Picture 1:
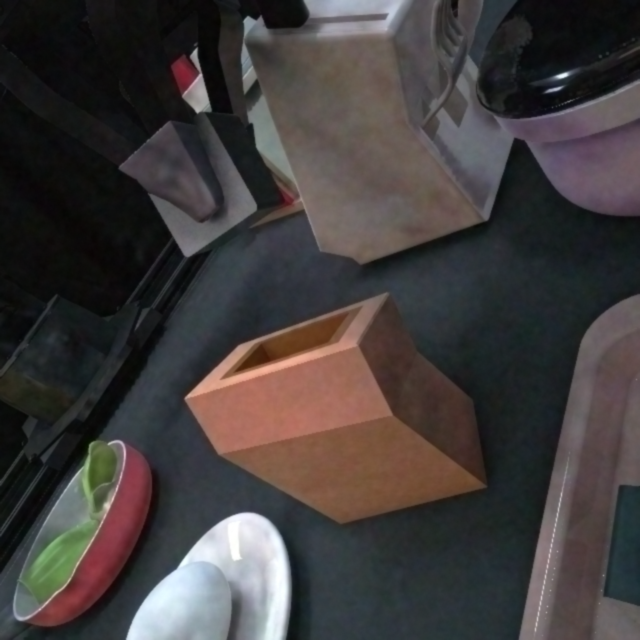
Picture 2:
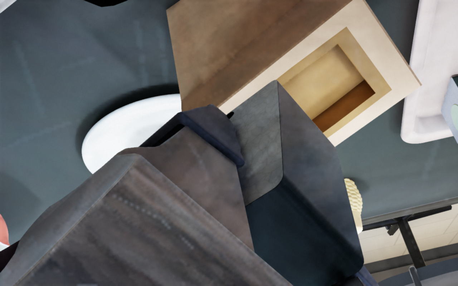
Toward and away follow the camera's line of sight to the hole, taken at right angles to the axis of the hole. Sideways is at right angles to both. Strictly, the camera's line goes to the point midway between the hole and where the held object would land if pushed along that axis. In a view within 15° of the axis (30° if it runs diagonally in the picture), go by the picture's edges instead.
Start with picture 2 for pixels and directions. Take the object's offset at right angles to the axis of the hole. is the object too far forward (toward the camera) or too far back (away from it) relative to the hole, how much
too far forward, 18.3 mm
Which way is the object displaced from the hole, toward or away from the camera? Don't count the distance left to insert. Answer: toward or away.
toward
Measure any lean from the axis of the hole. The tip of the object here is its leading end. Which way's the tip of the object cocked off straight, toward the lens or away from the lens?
Away
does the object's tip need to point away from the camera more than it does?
no
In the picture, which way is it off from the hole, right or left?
left
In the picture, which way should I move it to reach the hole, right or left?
right
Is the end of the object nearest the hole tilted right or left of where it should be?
right
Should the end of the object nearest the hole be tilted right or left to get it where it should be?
left
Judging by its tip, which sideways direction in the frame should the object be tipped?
Left
